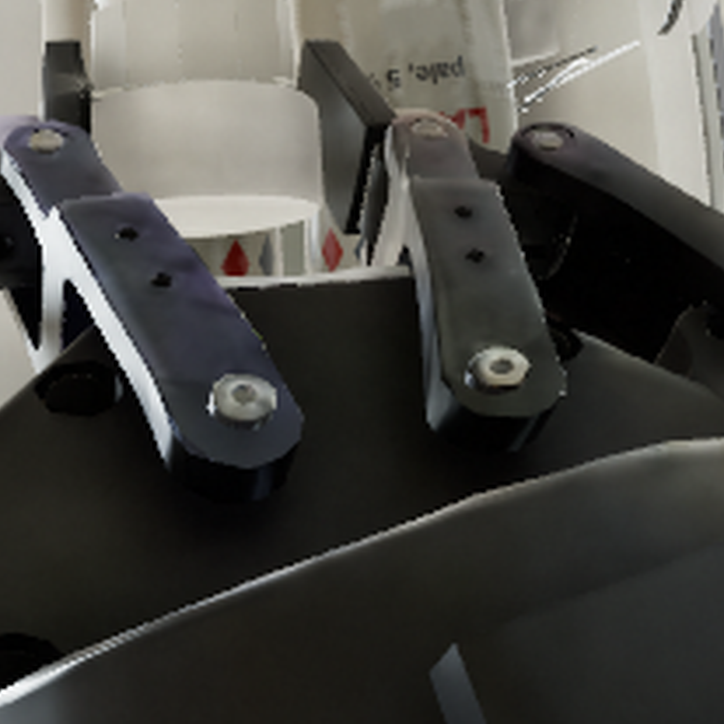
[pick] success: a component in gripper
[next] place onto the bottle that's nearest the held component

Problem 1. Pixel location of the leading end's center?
(195, 119)
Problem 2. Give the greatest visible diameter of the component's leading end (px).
244 px
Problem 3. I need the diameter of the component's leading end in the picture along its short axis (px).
68 px
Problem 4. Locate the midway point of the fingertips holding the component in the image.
(186, 87)
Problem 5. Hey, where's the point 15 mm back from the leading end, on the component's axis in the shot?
(198, 199)
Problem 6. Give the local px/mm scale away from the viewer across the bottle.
0.4
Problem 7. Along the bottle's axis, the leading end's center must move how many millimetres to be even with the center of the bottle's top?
5.5 mm
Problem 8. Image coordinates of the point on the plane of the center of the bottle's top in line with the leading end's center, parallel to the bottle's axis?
(194, 89)
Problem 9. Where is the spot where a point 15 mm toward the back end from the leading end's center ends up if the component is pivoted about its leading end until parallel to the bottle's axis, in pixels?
(199, 200)
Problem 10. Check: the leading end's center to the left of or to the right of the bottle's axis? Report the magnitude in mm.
right, 0.1 mm
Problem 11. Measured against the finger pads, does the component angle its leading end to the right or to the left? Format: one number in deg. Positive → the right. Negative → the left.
0.5
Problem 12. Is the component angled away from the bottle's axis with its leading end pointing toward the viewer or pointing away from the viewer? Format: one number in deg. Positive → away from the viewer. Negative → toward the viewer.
13.2
